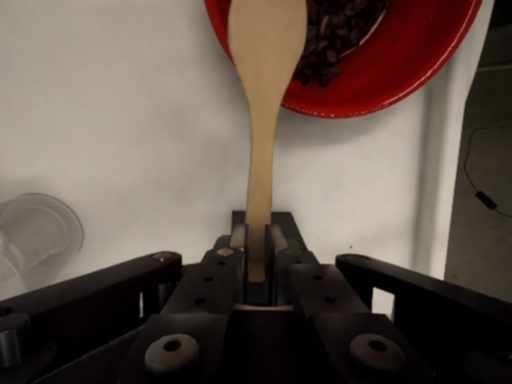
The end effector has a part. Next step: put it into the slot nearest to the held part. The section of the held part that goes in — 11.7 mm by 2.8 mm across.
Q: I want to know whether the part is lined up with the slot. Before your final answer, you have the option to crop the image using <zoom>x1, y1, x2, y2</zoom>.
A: <zoom>170, 200, 320, 350</zoom>
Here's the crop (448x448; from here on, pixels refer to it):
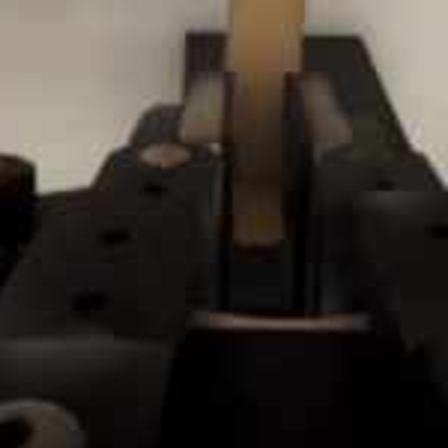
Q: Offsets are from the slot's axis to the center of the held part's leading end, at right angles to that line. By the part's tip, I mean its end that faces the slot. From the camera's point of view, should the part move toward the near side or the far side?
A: Toward the near side.
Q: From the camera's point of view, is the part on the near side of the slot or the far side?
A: The far side.
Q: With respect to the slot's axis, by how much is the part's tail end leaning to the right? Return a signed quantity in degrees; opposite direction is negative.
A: -1
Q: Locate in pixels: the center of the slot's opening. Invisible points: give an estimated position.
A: (271, 317)
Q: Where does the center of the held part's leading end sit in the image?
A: (256, 242)
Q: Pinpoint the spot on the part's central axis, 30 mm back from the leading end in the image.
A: (264, 74)
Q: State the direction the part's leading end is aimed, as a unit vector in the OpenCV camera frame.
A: [-0.04, 0.95, 0.29]
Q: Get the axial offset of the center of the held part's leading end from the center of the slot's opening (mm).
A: 10.6 mm
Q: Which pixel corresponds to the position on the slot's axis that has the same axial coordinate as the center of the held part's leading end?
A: (275, 262)
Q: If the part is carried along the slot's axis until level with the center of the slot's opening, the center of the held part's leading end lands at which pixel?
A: (253, 297)
